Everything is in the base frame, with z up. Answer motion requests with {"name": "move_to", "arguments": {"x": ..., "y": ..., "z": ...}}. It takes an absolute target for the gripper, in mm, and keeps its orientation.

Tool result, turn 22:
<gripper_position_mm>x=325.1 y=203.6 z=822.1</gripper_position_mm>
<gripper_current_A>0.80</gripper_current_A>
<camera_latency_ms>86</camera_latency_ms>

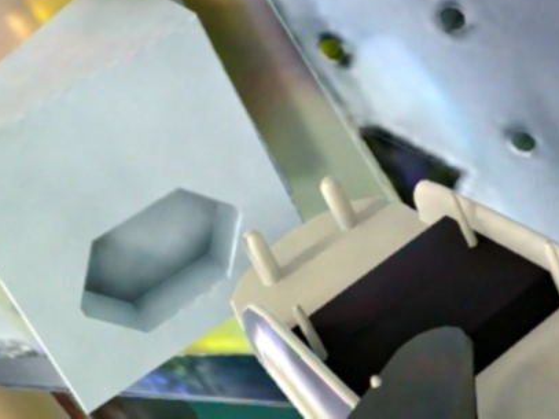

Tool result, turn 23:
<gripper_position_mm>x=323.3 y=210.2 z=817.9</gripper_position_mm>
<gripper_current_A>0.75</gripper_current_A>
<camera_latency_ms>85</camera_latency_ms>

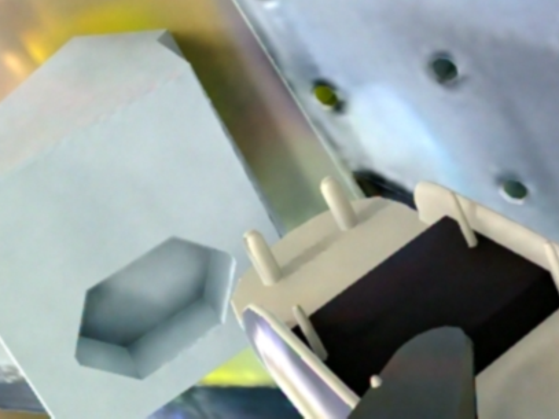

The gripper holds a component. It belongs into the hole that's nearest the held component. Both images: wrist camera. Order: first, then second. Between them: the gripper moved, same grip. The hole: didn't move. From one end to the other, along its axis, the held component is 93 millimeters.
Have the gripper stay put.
{"name": "move_to", "arguments": {"x": 323.3, "y": 210.2, "z": 817.9}}
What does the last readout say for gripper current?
0.75 A
